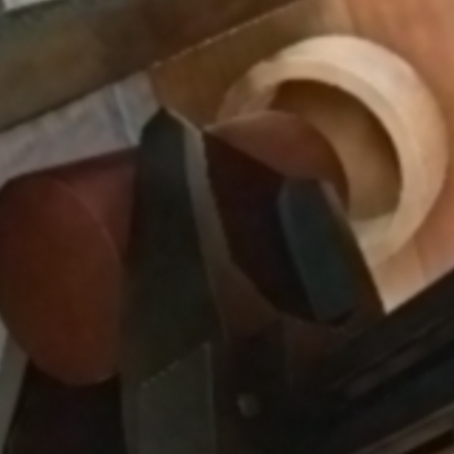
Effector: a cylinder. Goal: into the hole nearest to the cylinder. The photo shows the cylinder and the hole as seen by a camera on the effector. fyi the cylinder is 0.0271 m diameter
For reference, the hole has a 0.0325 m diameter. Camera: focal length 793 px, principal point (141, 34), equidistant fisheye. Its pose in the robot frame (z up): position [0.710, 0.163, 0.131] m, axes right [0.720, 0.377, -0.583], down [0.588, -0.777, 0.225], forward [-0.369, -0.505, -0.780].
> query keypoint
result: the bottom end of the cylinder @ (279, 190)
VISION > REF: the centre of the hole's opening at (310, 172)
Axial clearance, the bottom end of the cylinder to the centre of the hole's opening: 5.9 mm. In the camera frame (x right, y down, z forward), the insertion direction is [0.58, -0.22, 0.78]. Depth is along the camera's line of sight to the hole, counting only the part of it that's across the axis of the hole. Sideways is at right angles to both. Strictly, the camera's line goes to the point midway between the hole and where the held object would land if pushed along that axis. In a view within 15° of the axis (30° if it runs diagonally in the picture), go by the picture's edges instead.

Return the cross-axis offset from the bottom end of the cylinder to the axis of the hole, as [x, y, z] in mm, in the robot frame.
[1.7, 2.9, 0.0]
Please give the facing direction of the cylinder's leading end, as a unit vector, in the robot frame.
[0.17, -0.06, -0.98]
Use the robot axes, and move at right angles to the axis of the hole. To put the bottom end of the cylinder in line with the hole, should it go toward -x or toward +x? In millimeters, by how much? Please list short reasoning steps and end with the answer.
Move toward the bottom of the picture ≈ 1.1 mm, along [0.98, -0.19, 0.00]
Move further from the camera ≈ -3.2 mm, along [-0.19, -0.98, 0.00]
x: 1.1 × 0.98 + -3.2 × -0.19 = 1.7 mm
Final answer: +x, 1.7 mm
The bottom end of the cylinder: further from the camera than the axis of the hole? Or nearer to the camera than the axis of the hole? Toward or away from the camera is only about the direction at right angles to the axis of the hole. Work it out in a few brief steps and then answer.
Leading end at (279, 190), hole at (310, 172)
Gap along the axis ≈ 5.9 mm
Pushed straight in, it lands at (294, 177)
Its miss has a component of 15.3 px further from the camera
Scale that way ≈ 4.85 px/mm
Offset = 15.3 / 4.85 = 3.2 mm
Final answer: further
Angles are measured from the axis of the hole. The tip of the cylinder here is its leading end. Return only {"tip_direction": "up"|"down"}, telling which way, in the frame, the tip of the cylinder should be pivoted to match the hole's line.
{"tip_direction": "up"}
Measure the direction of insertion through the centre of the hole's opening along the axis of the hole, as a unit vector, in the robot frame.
[0.00, 0.00, -1.00]
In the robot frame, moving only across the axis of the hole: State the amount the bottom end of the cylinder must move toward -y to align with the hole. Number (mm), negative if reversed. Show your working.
Move toward the bottom of the picture ≈ 1.1 mm, along [0.98, -0.19, 0.00]
Move further from the camera ≈ -3.2 mm, along [-0.19, -0.98, 0.00]
y: 1.1 × -0.19 + -3.2 × -0.98 = 2.9 mm
Final answer: -2.9
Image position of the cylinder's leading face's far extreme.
(231, 231)
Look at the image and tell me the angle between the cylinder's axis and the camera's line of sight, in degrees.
36°
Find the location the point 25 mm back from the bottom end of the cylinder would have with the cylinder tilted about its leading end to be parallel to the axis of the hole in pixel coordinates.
(200, 256)
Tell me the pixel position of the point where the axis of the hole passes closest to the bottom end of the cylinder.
(295, 185)
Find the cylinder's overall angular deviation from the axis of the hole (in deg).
10°
